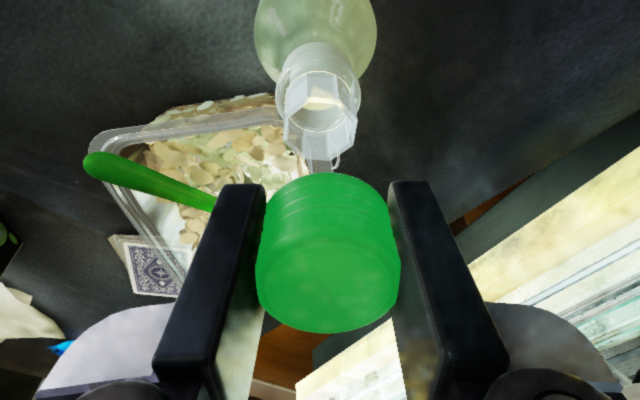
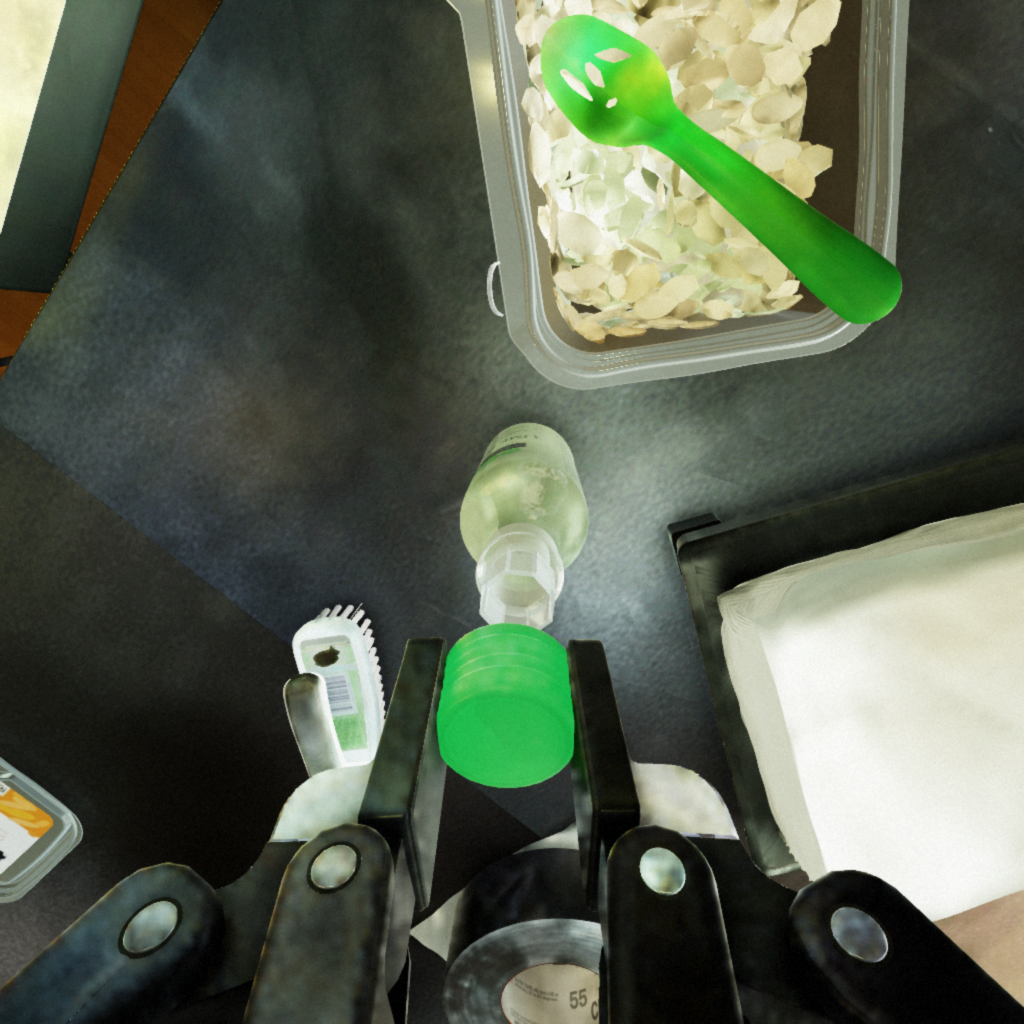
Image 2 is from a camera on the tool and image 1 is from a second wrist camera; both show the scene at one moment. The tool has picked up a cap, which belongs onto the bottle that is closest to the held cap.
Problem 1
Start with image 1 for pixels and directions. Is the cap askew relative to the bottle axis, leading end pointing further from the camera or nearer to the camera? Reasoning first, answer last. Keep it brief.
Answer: If it were straight, the cap would be seen about 47° from end-on
It's seen about 38° from end-on
Its tail end leans 47 - 38 = 9° nearer to the camera, so its leading end points further from the camera
Answer: further
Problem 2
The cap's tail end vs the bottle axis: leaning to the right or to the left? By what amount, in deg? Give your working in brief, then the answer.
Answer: Leading end at (325, 222)
10 mm back along its center line: (327, 256)
If it were straight, that would be at (327, 262)
The difference has a component of 0.3 px to the left
At about 5.52 px/mm, that's 0.3 / 5.52 = 0.1 mm
Its tail end leans asin(0.1 / 10) = 1° that way, so its leading end points to the right
Answer: 1° left
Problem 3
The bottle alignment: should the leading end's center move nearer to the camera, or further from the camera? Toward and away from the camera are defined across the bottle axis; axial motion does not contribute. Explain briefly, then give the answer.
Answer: Image 1: leading end at (325, 222), bottle at (319, 130)
Image 2: leading end at (509, 668), bottle at (517, 604)
Let g be the gap along the axis, d the offset away from image 1's camera, and s the offset to the right in image 1
s ≈ 0.4 mm
In image 1 it looks 18.2 mm out along the axis: 0.54 g + 0.84 d = 18.2
In image 2 it looks 12.8 mm out along the axis: 0.46 g - 0.88 d + 0.11 s = 12.8
Solving: g = 31.0 mm, d = 1.7 mm
Answer: nearer
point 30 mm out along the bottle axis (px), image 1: (323, 212)
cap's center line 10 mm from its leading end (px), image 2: (506, 707)
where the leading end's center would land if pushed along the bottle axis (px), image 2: (515, 598)
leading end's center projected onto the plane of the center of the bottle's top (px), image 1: (321, 136)
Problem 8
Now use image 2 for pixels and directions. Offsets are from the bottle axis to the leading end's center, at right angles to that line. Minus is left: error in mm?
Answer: -0.6 mm
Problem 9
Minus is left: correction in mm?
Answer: 0.6 mm
